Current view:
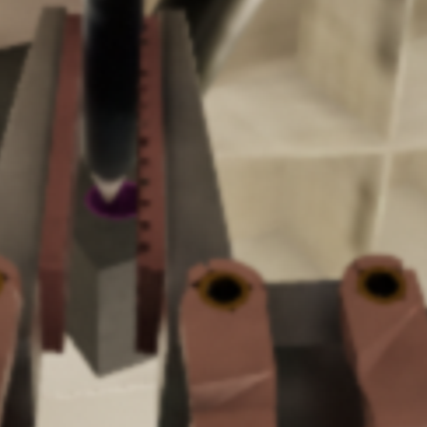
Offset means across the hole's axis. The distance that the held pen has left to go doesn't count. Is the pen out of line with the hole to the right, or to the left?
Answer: left

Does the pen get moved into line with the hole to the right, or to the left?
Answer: right

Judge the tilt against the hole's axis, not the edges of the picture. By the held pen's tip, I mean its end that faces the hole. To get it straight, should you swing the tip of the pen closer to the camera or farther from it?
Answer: closer

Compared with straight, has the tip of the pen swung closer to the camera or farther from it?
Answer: farther
